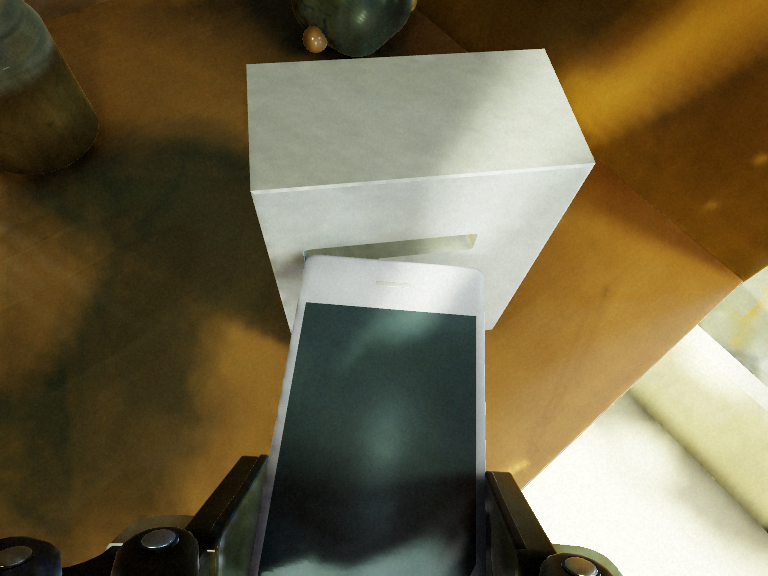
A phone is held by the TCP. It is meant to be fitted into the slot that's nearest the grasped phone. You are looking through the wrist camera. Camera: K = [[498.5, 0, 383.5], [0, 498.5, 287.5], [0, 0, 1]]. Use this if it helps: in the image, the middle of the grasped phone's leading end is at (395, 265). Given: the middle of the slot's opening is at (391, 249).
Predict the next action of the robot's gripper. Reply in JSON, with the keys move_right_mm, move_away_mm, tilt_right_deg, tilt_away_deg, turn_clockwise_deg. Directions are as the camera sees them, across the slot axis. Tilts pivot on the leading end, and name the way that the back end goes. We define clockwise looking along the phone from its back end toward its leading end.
{"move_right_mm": -0.4, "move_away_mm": 2.5, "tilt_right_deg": 13, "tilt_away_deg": 1, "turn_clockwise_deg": 1}

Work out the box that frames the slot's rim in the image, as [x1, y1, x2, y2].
[302, 233, 478, 265]

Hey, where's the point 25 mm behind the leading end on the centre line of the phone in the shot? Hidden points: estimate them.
(388, 344)

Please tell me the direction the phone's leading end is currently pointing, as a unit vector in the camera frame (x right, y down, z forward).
[0.08, -0.88, 0.46]

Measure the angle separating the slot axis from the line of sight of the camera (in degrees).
59

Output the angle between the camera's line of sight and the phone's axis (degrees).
60

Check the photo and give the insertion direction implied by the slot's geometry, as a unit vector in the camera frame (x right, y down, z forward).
[-0.15, -0.88, 0.46]

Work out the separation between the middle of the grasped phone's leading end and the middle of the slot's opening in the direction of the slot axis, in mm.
7.1

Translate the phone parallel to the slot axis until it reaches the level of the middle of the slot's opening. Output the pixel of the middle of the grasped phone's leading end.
(391, 245)

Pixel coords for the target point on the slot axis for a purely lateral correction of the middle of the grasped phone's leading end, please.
(395, 269)
